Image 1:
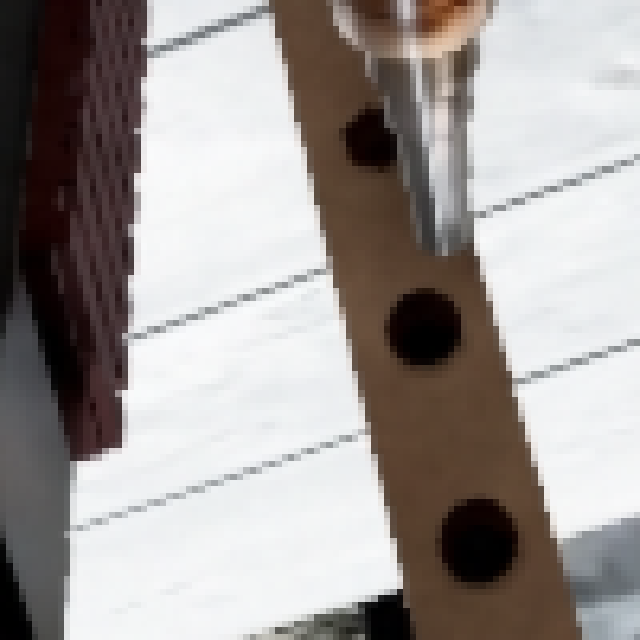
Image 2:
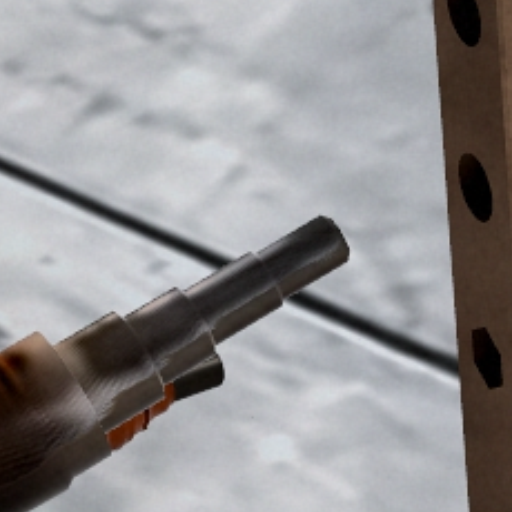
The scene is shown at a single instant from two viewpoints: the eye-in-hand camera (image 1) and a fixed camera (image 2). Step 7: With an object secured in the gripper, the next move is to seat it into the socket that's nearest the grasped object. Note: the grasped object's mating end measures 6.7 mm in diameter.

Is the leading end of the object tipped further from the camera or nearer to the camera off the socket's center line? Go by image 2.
nearer

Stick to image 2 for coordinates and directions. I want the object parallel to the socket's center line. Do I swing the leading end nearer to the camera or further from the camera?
further

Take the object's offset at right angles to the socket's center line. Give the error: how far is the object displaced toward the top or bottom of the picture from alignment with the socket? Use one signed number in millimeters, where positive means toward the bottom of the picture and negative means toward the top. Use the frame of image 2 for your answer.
+1 mm

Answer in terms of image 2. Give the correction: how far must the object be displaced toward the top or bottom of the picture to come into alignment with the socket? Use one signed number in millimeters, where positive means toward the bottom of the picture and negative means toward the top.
-1 mm

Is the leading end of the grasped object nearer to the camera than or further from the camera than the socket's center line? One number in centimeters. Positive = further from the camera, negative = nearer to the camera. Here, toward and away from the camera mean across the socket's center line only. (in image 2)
0.5

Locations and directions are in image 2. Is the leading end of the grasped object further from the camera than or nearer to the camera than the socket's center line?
further

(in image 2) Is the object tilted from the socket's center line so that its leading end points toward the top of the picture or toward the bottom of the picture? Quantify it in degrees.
up, 14°
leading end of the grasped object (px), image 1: (444,234)
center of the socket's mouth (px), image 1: (423,327)
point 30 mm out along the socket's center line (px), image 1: (404,215)
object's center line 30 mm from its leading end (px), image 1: (417,15)
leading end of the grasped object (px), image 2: (339,235)
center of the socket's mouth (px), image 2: (475,187)
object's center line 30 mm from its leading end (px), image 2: (94,381)
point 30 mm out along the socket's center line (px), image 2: (218,262)
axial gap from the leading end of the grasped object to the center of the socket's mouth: 1.4 cm
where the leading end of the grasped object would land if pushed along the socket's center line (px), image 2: (460,199)
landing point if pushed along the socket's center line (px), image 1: (452,287)
